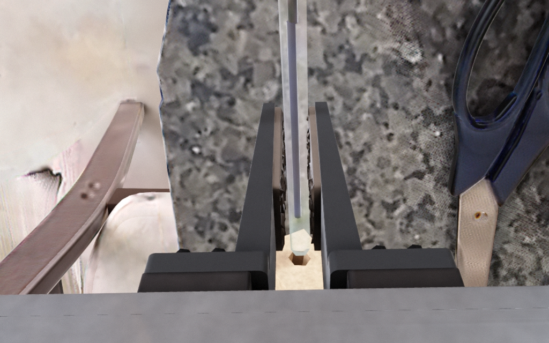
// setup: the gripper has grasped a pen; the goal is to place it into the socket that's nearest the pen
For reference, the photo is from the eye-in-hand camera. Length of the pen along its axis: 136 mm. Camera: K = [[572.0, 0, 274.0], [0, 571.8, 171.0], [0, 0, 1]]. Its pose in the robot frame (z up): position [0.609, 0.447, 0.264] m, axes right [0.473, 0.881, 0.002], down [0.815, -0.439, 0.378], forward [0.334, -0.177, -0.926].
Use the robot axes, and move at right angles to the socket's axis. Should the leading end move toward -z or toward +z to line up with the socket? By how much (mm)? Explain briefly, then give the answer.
Move to the right ≈ 0.3 mm, along [0.56, 0.82, 0.12]
Move away from the viewer ≈ -1.5 mm, along [-0.17, 0.26, -0.95]
z: 0.3 × 0.12 + -1.5 × -0.95 = 1.5 mm
Answer: 1.5 mm +z
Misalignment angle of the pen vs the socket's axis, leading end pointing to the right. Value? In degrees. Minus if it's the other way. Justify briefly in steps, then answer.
Leading end at (300, 249)
50 mm back along its center line: (297, 158)
If it were straight, that would be at (314, 152)
The difference has a component of 16.1 px to the left
At about 2.81 px/mm, that's 16.1 / 2.81 = 5.7 mm
Its rear end leans asin(5.7 / 50) = 7° that way, so its leading end points to the right
Answer: 7
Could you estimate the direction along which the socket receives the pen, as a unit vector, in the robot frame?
[0.81, -0.52, -0.29]
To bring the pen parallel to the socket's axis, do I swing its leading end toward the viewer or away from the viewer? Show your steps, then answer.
If it were straight, the pen would be seen about 44° from end-on
It's seen about 40° from end-on
Its rear end leans 44 - 40 = 4° toward the viewer, so its leading end points away from the viewer
Answer: toward
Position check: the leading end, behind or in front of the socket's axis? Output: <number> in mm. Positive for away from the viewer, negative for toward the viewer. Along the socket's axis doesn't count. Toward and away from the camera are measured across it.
1.5
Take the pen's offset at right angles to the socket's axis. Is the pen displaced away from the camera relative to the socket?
Yes
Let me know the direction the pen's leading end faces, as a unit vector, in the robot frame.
[0.85, -0.40, -0.35]
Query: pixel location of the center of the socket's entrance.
(299, 258)
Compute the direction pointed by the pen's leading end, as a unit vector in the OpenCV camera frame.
[0.05, 0.74, 0.67]
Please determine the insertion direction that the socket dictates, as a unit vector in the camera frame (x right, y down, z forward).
[-0.07, 0.78, 0.63]
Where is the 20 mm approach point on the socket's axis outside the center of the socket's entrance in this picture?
(304, 223)
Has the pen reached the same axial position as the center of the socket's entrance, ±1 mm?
no
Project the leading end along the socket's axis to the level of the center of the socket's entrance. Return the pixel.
(299, 255)
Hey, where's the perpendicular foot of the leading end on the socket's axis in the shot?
(300, 251)
